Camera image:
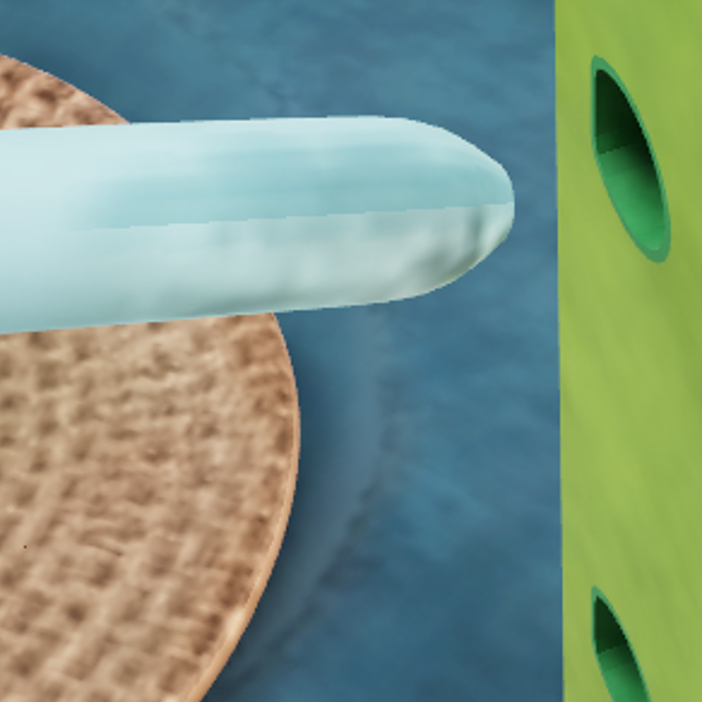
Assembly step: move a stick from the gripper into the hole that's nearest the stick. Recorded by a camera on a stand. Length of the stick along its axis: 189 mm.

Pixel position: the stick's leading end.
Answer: [493, 202]
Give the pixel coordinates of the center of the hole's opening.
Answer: [625, 159]
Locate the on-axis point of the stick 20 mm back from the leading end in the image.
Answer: [268, 215]
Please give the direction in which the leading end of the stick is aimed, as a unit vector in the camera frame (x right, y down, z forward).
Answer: [0.85, -0.08, 0.52]
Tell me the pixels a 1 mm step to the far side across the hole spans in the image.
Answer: 3.4
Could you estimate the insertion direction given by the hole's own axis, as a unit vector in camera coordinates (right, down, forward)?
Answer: [0.92, -0.33, 0.23]
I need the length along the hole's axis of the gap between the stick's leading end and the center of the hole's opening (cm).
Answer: 1.14
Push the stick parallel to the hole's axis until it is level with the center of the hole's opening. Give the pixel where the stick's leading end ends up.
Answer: [623, 158]
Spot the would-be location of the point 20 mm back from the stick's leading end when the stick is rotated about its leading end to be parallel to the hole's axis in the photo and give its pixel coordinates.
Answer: [257, 283]
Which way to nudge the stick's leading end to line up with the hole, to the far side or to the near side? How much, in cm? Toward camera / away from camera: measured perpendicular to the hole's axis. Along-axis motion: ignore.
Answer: 0.04 cm to the near side
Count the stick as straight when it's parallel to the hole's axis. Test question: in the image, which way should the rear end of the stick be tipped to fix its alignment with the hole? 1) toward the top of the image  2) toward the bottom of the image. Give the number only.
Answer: 2
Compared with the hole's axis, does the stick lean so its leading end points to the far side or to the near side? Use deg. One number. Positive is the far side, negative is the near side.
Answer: 18
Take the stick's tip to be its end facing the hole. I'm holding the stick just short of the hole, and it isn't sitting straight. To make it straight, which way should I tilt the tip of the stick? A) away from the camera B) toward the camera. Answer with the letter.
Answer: B
